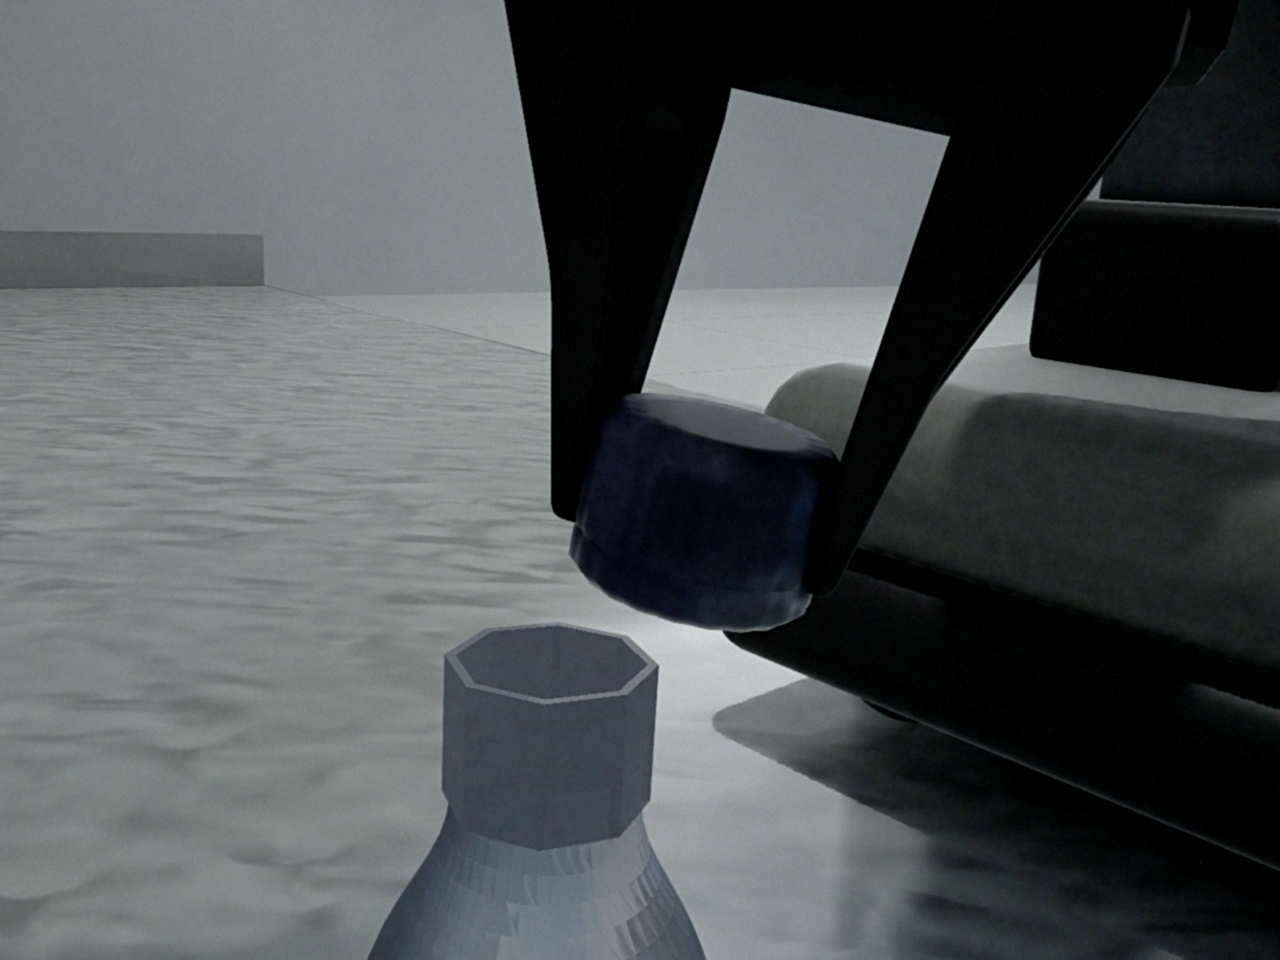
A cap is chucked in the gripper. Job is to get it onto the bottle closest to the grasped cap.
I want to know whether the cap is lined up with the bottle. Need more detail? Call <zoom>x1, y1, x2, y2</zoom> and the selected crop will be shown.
<zoom>310, 100, 1020, 810</zoom>
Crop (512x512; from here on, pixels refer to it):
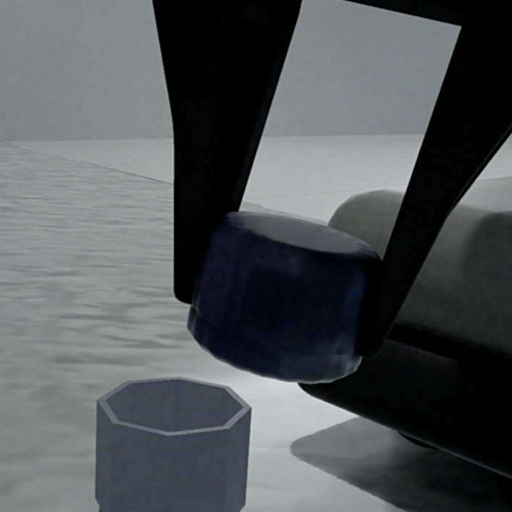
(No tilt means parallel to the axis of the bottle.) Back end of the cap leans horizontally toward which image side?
Right
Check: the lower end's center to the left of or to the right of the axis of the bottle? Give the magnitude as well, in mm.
right, 18 mm
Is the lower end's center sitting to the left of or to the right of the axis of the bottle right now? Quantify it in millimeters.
right, 18 mm
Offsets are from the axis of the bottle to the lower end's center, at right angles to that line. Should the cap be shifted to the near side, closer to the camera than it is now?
Yes
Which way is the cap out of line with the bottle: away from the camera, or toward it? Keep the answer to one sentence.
It is out of line away from the camera.
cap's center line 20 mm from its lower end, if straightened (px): (277, 250)
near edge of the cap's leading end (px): (273, 382)
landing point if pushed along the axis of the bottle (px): (267, 397)
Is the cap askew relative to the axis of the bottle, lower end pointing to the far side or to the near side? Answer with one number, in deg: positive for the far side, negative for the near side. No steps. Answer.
1
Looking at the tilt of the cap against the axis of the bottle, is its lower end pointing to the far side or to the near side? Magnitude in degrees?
far side, 1°
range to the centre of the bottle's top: 17.1 cm
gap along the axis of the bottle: 10 mm
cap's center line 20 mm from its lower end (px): (294, 253)
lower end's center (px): (270, 350)
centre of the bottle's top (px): (174, 403)
